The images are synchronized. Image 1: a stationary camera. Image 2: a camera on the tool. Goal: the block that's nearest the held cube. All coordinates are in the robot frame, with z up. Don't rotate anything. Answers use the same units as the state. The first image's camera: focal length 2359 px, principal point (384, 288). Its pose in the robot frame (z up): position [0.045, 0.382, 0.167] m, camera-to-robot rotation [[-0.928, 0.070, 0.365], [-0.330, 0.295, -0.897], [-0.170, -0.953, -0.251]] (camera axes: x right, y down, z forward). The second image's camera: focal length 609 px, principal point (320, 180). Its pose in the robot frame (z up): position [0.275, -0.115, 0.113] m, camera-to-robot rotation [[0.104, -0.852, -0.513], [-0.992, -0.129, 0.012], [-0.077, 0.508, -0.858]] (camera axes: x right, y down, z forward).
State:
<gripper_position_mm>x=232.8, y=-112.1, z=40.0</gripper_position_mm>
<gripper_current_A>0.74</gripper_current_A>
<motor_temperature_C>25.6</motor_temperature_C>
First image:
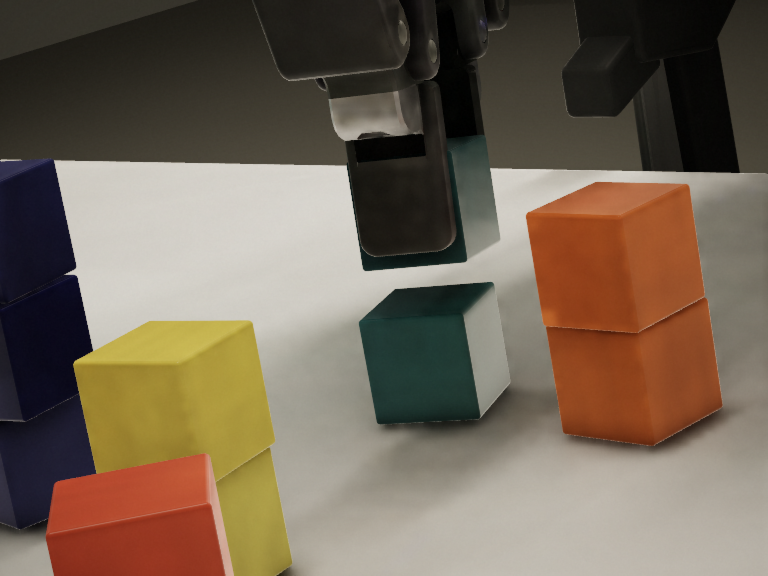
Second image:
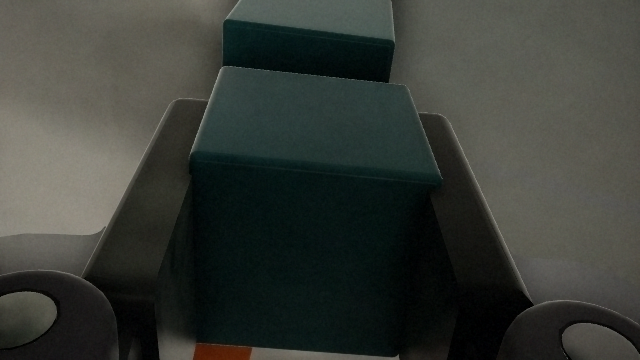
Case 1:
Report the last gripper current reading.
0.74 A
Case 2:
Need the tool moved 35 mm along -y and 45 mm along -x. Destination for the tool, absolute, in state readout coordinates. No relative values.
x=187.8, y=-147.1, z=40.0
